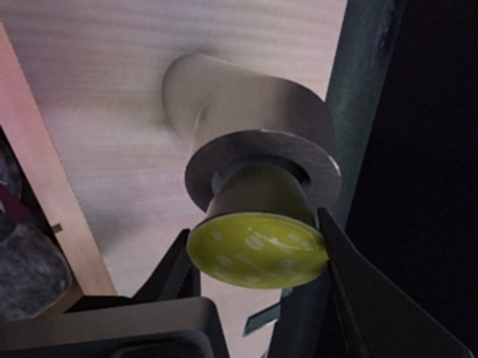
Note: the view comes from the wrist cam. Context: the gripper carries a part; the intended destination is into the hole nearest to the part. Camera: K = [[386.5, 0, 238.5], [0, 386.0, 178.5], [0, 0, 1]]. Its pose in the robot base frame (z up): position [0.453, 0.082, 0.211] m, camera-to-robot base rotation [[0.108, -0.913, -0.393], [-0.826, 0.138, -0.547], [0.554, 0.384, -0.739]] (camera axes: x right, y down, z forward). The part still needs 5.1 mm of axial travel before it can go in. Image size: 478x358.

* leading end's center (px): (262, 185)
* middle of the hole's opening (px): (261, 188)
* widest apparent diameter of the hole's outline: 100 px
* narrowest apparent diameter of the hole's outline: 64 px
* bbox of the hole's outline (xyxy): [211, 153, 312, 217]
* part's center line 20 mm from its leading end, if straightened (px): (260, 223)
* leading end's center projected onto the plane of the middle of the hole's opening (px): (262, 176)
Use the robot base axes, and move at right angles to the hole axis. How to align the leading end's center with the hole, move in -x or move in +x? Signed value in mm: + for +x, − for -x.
-7.8
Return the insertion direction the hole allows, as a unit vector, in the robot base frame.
[0.44, -0.52, -0.73]
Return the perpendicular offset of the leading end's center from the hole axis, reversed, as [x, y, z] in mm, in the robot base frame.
[-7.8, -2.8, -2.7]
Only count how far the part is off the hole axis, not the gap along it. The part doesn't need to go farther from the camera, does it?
Yes, it does.
